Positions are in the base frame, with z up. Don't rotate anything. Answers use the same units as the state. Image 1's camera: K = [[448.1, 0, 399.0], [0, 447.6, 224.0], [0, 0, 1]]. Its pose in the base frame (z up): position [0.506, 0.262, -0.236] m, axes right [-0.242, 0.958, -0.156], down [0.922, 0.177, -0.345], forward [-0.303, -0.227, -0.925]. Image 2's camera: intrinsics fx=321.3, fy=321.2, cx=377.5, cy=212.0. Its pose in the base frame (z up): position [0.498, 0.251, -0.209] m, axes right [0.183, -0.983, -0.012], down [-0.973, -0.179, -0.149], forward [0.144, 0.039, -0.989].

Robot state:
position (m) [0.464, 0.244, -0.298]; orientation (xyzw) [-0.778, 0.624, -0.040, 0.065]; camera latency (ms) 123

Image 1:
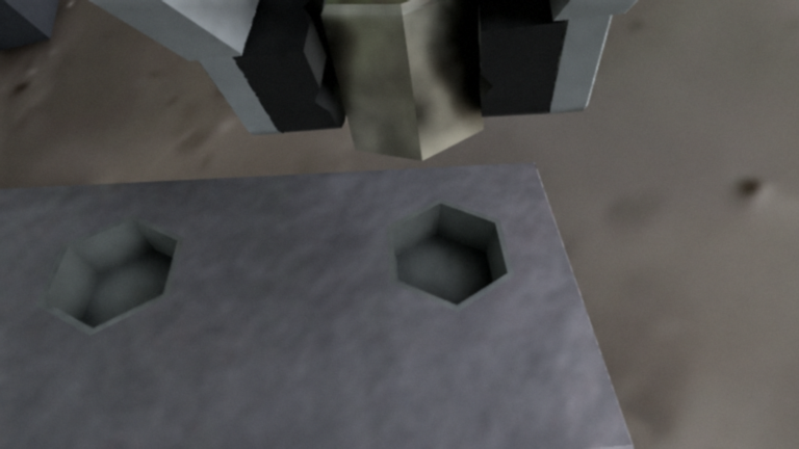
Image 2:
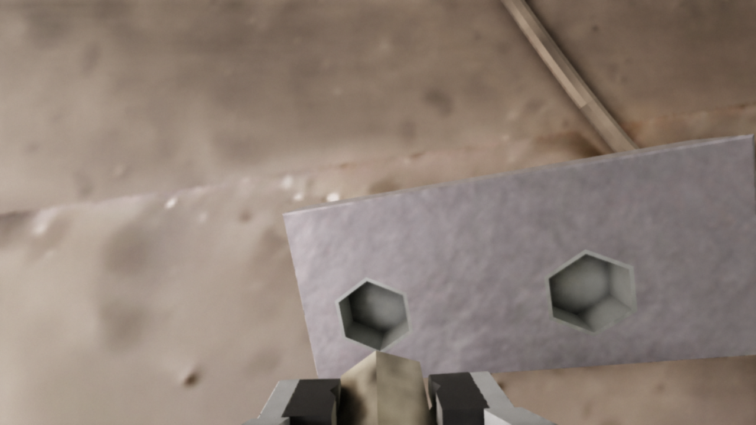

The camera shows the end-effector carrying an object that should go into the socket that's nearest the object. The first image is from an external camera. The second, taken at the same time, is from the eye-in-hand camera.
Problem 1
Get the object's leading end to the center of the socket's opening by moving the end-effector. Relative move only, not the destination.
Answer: [0.011, 0.006, -0.035]
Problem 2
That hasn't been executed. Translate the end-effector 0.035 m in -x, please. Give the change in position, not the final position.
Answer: [-0.035, 0.000, 0.000]
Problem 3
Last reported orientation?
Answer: [-0.778, 0.624, -0.040, 0.065]
